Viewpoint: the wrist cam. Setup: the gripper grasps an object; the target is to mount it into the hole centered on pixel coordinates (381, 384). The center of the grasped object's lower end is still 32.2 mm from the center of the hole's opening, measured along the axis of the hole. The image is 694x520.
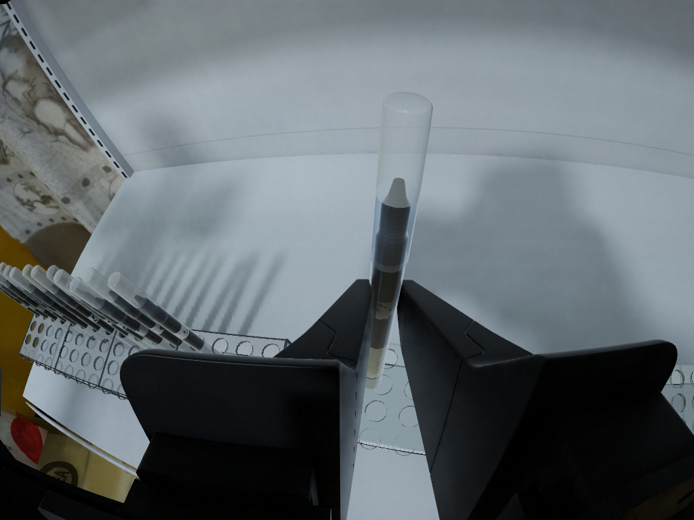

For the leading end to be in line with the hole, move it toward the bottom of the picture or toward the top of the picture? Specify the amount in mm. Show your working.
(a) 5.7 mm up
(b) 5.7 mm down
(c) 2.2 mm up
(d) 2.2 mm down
Leading end at x=370, y=380, hole at x=381, y=384
Gap along the axis ≈ 32.2 mm
Pushed straight in, it lands at x=379, y=394
Its miss has a component of 9.8 px toward the bottom of the picture
Scale that way ≈ 1.73 px/mm
Offset = 9.8 / 1.73 = 5.7 mm
So: a
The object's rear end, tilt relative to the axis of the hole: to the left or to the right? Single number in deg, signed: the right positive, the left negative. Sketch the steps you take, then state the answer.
Leading end at x=370, y=380
50 mm back along its center line: x=379, y=326
If it were straight, that would be at x=349, y=346
The difference has a component of 29.5 px to the right
At about 2.87 px/mm, that's 29.5 / 2.87 = 10.3 mm
Its rear end leans asin(10.3 / 50) = 12° that way, so its leading end points to the left
So: +12
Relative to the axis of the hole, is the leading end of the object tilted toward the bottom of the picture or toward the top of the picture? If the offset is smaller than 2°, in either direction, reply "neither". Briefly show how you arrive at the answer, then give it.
Leading end at x=370, y=380
50 mm back along its center line: x=379, y=326
If it were straight, that would be at x=349, y=346
The difference has a component of 18.6 px toward the top of the picture
At about 2.68 px/mm, that's 18.6 / 2.68 = 6.9 mm
Its rear end leans asin(6.9 / 50) = 8° that way, so its leading end points toward the bottom of the picture
So: down
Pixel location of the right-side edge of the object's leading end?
x=380, y=380
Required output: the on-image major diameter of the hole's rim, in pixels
21 px
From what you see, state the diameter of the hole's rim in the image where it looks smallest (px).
20 px
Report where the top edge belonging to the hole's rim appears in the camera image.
x=381, y=374
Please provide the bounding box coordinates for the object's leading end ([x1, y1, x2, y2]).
[360, 371, 380, 390]
